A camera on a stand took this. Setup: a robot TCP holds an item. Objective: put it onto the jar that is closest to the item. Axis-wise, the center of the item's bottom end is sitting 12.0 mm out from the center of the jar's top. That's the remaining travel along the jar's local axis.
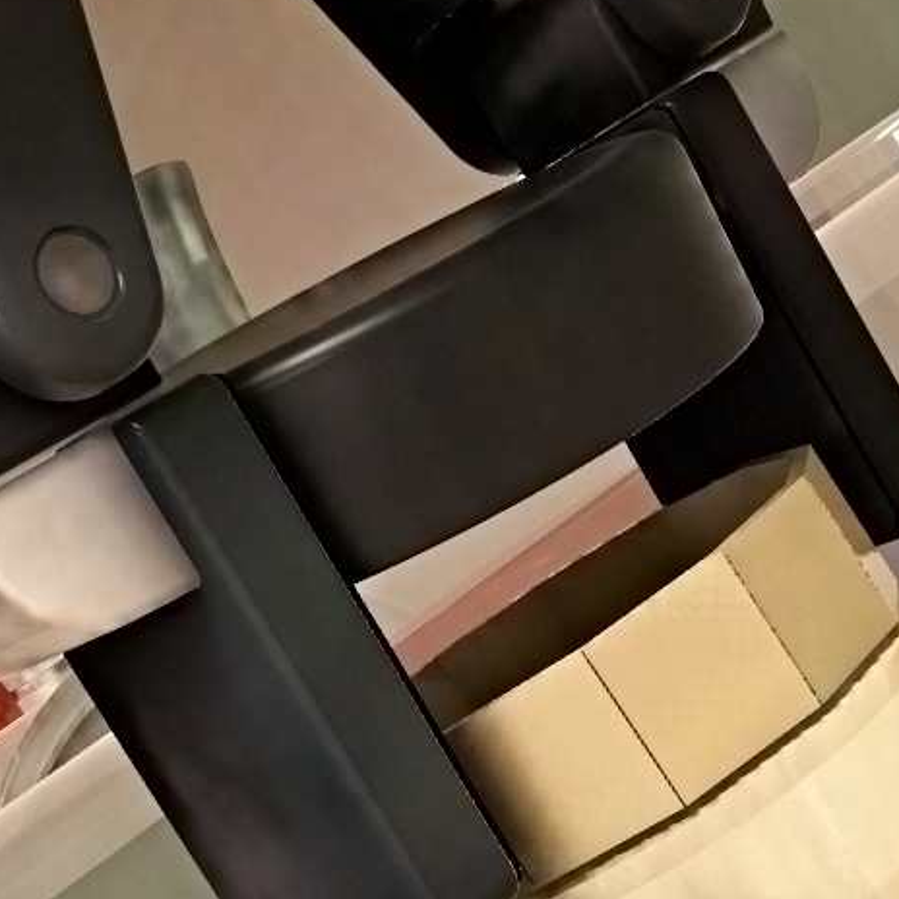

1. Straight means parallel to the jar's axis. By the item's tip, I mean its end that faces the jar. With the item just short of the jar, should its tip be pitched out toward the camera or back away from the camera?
Out toward the camera
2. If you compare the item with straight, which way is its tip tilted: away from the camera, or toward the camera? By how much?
Away from the camera, 5 degrees
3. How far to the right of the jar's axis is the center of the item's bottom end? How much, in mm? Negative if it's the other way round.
0
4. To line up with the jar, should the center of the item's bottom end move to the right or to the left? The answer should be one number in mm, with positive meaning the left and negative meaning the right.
0
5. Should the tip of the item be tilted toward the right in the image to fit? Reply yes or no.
yes
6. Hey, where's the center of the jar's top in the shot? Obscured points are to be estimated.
[555, 611]
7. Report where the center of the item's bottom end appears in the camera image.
[458, 474]
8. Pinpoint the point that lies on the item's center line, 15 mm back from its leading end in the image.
[356, 286]
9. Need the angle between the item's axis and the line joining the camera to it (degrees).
82°
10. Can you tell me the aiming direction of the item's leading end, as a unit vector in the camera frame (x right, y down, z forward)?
[0.47, 0.86, 0.21]
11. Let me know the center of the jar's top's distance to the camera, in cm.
15.5 cm
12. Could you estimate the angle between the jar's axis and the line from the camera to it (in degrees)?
82°
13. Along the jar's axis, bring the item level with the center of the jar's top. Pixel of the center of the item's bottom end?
[550, 614]
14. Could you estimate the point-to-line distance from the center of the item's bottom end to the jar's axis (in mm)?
1 mm
